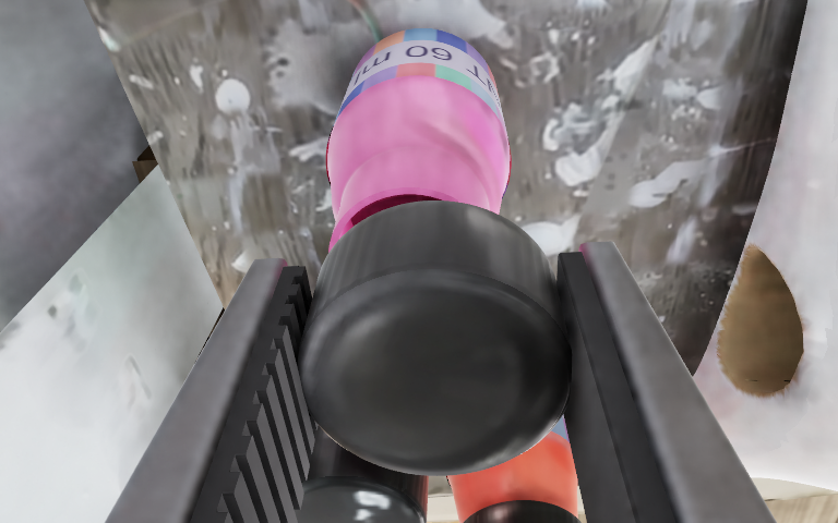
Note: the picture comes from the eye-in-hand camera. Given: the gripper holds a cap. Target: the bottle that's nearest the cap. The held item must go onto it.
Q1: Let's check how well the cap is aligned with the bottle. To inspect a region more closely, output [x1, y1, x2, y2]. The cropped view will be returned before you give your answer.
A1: [230, 70, 680, 520]
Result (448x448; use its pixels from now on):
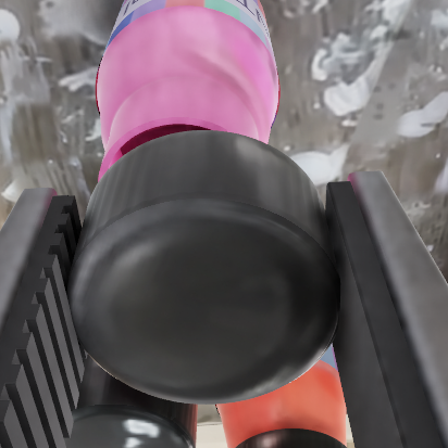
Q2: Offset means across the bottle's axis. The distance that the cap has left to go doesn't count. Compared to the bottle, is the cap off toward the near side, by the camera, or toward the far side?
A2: Toward the near side, 1.8 mm.
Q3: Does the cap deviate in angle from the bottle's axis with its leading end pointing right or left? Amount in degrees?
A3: 0°
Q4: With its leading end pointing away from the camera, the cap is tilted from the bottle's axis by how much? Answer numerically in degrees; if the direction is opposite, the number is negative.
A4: 0
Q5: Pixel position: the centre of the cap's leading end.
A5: (205, 235)
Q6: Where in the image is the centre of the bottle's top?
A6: (180, 191)
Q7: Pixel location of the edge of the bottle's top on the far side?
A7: (178, 256)
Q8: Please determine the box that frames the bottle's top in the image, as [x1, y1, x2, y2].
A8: [98, 117, 264, 255]
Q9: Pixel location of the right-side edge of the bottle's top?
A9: (264, 195)
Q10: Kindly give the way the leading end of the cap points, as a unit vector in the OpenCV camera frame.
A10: [0.03, -0.54, 0.84]
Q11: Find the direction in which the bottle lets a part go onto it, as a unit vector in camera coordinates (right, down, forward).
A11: [0.03, -0.55, 0.84]
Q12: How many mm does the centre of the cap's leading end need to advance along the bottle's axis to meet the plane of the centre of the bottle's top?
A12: 14.3 mm
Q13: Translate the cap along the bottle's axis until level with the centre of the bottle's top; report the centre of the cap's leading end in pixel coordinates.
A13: (205, 183)
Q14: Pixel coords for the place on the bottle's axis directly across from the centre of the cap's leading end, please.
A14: (176, 243)
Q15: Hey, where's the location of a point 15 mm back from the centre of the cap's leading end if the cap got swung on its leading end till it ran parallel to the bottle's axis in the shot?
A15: (204, 305)
